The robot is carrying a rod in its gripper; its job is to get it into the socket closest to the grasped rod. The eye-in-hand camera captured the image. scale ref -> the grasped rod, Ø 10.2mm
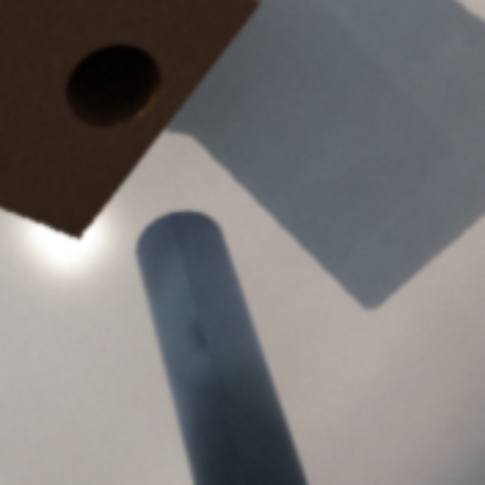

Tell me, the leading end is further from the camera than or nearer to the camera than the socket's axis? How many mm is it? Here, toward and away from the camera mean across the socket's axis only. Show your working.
Leading end at (177, 238), socket at (114, 86)
Gap along the axis ≈ 18.6 mm
Pushed straight in, it lands at (136, 140)
Its miss has a component of 58.8 px further from the camera
Scale that way ≈ 6.44 px/mm
Offset = 58.8 / 6.44 = 9.1 mm
Answer: Further, 9.1 mm
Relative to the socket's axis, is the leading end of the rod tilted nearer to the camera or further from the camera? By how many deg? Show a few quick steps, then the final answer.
If it were straight, the rod would be seen about 44° from end-on
It's seen about 48° from end-on
Its back end leans 48 - 44 = 4° further from the camera, so its leading end points nearer to the camera
Answer: Nearer, 4°
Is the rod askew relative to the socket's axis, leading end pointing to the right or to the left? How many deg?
Right, 5°
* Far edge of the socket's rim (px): (129, 123)
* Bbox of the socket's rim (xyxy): [65, 44, 161, 127]
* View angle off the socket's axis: 37°
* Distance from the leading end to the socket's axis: 9.1 mm
